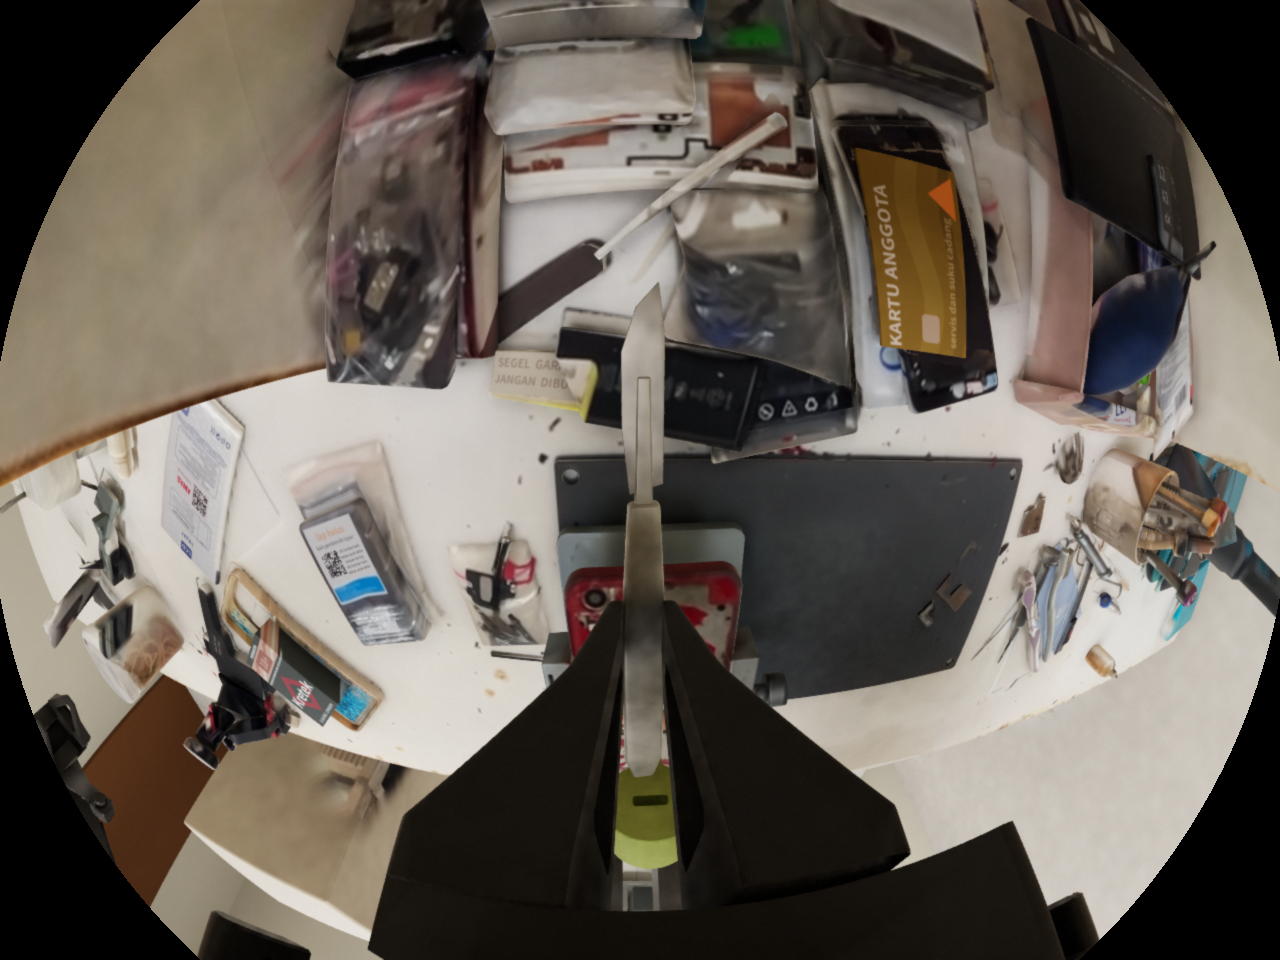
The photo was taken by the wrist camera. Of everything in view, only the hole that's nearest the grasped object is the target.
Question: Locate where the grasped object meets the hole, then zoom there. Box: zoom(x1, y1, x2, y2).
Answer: zoom(560, 670, 720, 830)
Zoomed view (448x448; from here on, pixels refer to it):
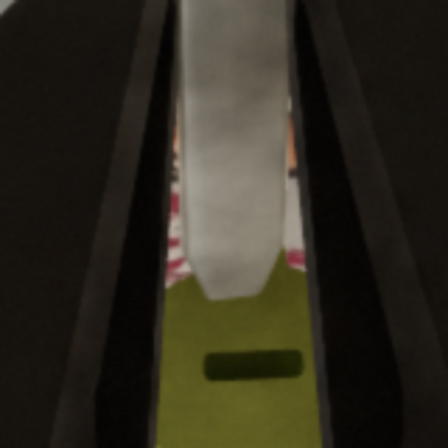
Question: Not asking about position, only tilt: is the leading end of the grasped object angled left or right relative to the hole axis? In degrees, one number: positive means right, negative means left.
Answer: 0
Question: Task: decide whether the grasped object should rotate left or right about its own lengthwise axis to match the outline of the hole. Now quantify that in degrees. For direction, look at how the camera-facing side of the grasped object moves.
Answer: left, 7 deg
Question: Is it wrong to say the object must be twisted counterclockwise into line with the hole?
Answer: Yes
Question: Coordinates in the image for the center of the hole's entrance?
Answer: (253, 365)
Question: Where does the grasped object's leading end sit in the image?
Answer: (232, 290)
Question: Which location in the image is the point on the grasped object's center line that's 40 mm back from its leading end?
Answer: (232, 79)
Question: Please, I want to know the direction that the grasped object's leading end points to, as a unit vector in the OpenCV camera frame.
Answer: [0.00, 0.94, 0.33]
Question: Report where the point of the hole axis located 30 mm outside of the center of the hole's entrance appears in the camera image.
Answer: (255, 246)
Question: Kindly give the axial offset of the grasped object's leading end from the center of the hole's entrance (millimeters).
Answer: 20 mm
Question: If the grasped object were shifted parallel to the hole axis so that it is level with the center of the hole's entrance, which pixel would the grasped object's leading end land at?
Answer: (233, 364)
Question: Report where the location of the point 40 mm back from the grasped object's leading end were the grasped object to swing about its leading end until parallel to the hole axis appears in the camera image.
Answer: (230, 83)
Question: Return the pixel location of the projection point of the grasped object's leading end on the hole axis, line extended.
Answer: (254, 290)
